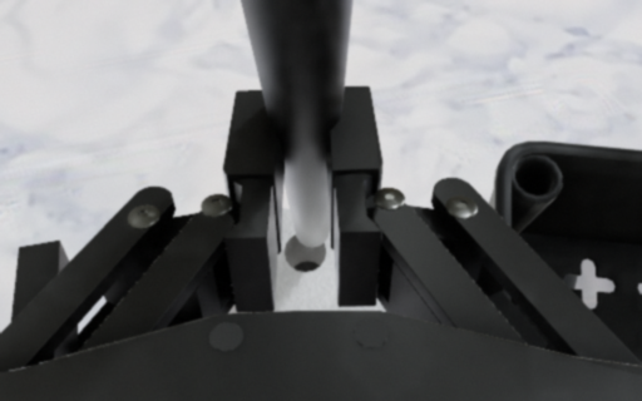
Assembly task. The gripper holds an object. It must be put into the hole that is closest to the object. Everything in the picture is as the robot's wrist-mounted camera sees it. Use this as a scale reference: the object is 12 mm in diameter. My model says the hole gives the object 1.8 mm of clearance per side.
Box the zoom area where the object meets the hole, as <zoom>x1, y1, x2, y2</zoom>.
<zoom>200, 130, 380, 310</zoom>
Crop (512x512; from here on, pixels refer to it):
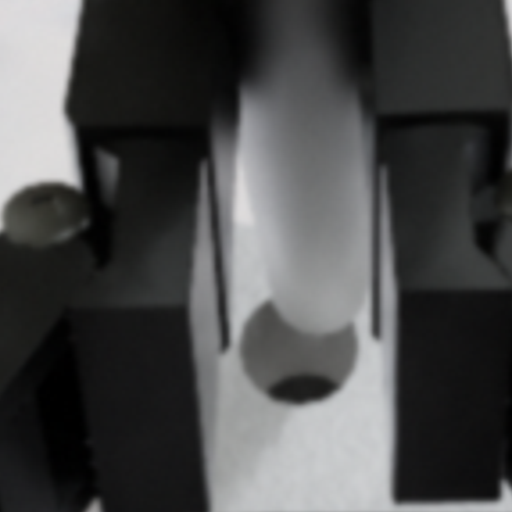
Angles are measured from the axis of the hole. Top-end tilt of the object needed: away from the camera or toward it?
The top end needs tilting 12° away from the camera.
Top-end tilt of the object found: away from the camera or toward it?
The top end is tilted 12° toward the camera.
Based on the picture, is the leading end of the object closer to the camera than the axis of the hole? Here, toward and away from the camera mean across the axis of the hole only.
No
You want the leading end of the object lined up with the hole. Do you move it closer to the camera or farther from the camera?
Closer
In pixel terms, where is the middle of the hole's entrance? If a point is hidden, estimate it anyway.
(299,346)
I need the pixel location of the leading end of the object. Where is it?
(319,287)
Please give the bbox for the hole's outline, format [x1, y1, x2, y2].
[240, 291, 358, 403]
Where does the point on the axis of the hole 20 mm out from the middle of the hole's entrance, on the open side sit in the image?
(294,294)
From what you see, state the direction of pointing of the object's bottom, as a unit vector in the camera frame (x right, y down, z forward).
[0.00, 0.20, 0.98]
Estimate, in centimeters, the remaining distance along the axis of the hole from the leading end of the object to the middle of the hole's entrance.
1.40 cm
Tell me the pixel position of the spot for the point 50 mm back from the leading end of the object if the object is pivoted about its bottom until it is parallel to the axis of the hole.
(311,114)
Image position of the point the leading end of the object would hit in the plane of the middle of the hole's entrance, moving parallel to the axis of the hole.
(320,324)
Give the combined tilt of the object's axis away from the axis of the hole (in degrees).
12°
